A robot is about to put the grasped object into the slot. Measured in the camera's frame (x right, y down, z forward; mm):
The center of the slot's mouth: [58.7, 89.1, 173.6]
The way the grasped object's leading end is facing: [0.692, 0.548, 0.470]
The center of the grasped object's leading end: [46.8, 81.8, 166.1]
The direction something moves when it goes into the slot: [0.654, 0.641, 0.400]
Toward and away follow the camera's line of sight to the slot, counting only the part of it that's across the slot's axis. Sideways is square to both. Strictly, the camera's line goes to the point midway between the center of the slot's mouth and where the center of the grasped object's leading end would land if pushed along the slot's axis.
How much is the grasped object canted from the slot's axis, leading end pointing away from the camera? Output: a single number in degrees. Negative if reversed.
3
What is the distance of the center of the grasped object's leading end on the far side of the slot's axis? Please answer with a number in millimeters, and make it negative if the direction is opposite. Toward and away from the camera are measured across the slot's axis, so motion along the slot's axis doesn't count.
-0.8
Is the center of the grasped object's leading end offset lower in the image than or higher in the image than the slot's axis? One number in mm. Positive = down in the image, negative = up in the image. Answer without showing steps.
3.3
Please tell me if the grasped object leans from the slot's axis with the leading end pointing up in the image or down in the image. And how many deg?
Up, 6 degrees
